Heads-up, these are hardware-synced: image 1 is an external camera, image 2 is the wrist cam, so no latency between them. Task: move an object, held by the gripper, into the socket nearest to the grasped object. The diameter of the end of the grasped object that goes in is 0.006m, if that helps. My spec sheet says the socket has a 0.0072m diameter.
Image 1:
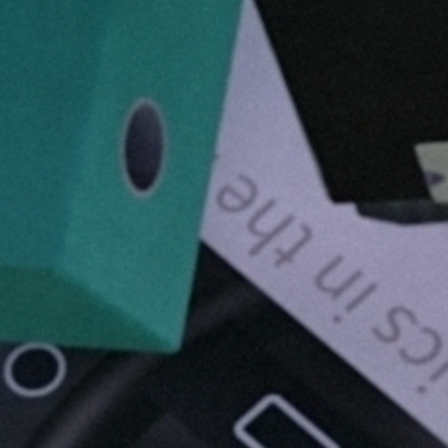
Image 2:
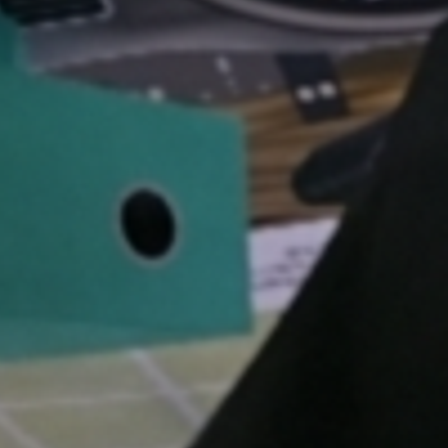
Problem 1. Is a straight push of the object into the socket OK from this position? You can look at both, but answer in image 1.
Not yet. Swing the object's tail end 7.1° down in the image and 7.5° toward the camera, pivoting on its leading end. Shift the object 3 mm up in the image. Then slide it straight in.
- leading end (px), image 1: [359, 192]
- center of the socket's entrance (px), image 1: [144, 147]
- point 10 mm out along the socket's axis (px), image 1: [255, 152]
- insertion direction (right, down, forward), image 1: [-0.86, -0.06, 0.51]
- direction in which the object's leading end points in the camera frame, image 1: [-0.92, 0.07, 0.40]
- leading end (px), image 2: [308, 186]
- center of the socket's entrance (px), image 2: [148, 224]
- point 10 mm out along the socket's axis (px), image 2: [217, 209]
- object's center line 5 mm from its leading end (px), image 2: [341, 170]
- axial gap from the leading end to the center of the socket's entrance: 19 mm
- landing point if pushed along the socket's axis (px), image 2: [169, 217]
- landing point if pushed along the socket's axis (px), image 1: [143, 182]
